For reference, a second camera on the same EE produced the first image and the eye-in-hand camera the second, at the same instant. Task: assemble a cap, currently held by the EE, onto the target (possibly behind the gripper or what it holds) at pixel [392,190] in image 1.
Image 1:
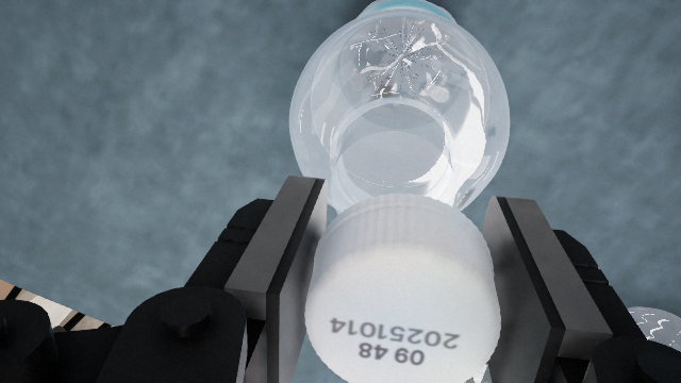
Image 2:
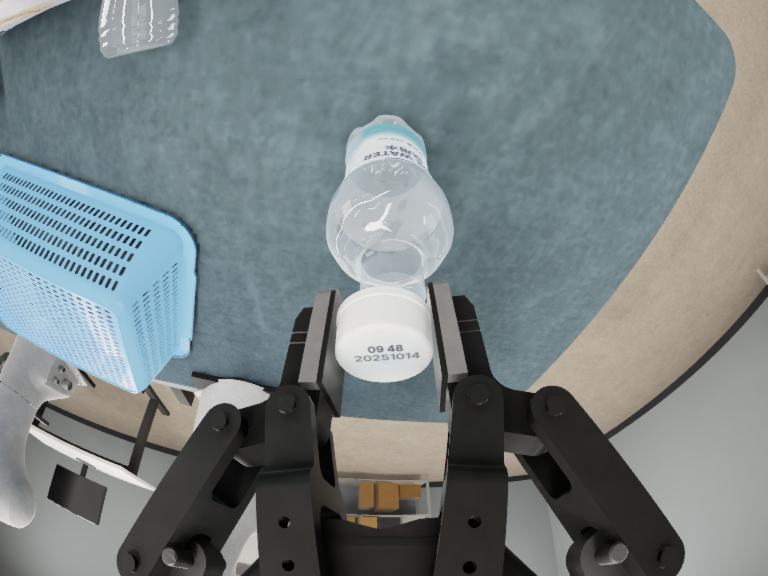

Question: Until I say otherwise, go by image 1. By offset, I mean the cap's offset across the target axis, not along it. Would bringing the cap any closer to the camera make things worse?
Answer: No

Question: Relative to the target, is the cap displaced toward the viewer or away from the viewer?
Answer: Away from the viewer

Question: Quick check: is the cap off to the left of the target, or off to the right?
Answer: It's off to the right.

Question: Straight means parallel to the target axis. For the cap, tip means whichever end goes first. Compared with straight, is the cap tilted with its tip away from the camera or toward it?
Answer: It's tilted with its tip toward the camera.

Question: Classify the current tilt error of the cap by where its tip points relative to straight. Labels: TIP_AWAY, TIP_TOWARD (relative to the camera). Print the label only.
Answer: TIP_TOWARD
